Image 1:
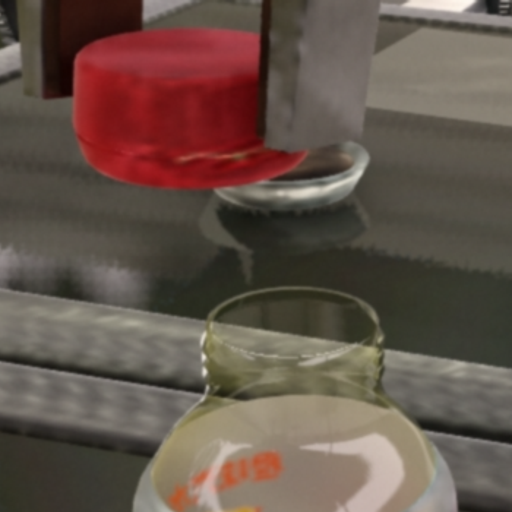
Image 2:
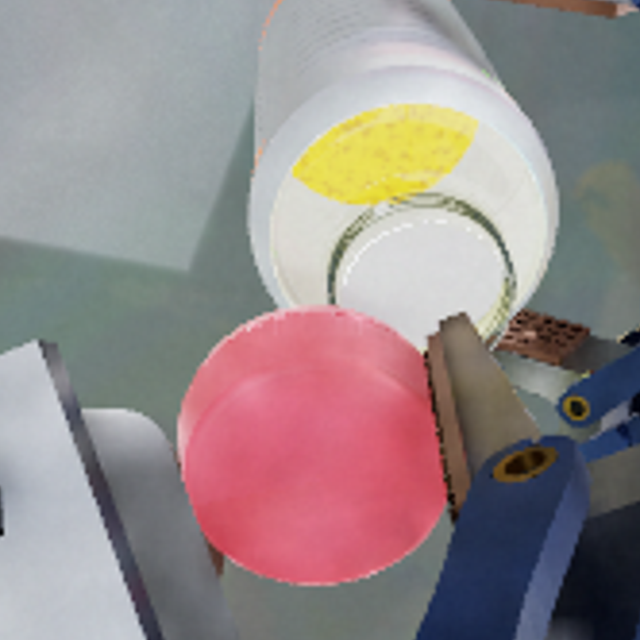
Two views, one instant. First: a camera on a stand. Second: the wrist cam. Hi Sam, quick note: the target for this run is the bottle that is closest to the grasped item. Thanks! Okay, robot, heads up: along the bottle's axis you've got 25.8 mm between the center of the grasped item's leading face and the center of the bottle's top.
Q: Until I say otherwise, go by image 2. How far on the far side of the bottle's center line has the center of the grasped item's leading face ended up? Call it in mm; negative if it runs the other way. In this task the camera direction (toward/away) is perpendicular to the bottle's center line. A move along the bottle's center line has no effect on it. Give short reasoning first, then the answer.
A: Image 2: leading end at [315, 415], bottle at [424, 302]
Image 1: leading end at [198, 155], bottle at [293, 320]
Let g be the gap along the axis, d the offset away from image 2's camera, and s the offset to the right in image 2
s ≈ -19.6 mm
In image 2 it looks 12.0 mm out along the axis: 0.43 g + 0.9 d + 0.1 s = 12.0
In image 1 it looks 28.8 mm out along the axis: 0.91 g - 0.27 d - 0.32 s = 28.8
Solving: g = 25.7 mm, d = 3.2 mm
So: +3.2
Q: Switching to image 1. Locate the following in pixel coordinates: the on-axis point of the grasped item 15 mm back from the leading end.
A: [192, 68]
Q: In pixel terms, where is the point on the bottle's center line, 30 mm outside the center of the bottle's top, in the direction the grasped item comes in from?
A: [288, 154]
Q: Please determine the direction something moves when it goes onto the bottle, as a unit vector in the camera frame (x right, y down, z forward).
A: [-0.06, 0.90, 0.44]
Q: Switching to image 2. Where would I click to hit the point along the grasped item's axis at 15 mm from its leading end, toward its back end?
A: [318, 469]
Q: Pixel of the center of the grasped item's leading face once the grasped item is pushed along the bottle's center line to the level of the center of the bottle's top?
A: [310, 338]
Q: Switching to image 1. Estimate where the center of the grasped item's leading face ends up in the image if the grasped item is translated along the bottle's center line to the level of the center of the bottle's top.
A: [206, 292]
